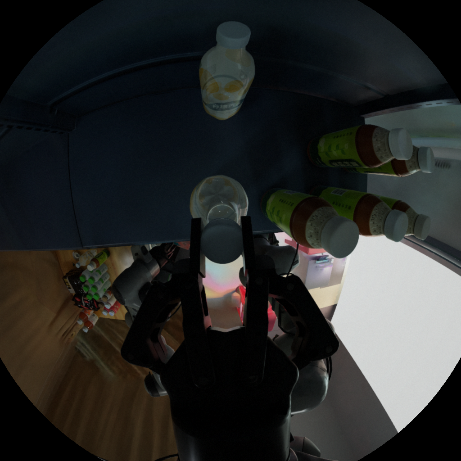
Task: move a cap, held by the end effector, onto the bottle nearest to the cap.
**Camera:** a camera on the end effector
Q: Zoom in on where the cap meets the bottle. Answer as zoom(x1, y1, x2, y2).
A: zoom(180, 190, 280, 290)
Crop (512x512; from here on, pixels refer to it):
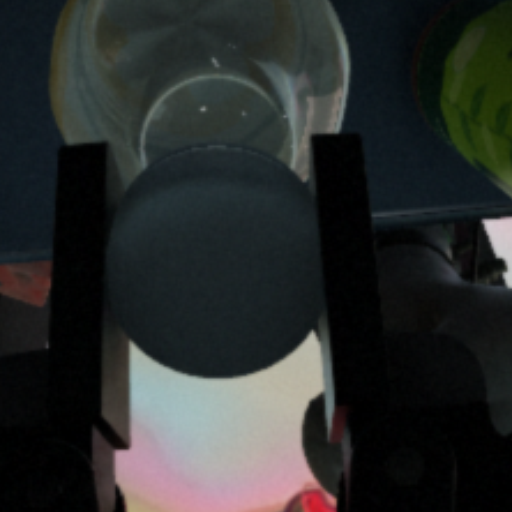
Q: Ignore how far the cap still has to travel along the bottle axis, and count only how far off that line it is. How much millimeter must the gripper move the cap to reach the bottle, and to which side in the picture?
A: 1.7 mm to the right
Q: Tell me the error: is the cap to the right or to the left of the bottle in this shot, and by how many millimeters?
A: To the left, 1.7 millimeters
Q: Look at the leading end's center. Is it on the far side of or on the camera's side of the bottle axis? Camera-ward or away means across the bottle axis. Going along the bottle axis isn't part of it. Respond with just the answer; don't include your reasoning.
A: far side
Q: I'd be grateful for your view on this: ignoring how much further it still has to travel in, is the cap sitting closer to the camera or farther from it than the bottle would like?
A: farther
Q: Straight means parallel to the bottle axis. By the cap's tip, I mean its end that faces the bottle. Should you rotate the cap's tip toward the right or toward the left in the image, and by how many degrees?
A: Toward the left, 3°
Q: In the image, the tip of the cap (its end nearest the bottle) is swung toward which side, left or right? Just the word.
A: right
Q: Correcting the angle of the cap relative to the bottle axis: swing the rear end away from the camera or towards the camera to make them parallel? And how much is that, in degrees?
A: away, 1 deg
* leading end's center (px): [218, 242]
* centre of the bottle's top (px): [215, 150]
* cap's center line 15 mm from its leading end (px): [217, 282]
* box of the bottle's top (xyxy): [131, 69, 297, 228]
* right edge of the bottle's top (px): [297, 137]
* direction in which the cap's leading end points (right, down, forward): [-0.03, -0.30, 0.95]
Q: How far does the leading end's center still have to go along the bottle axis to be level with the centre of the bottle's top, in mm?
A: Can't tell exactly when looking along the axis: about 4 to 19 mm. A side view would help.
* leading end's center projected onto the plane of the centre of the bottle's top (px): [214, 220]
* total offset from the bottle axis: 11.1 mm
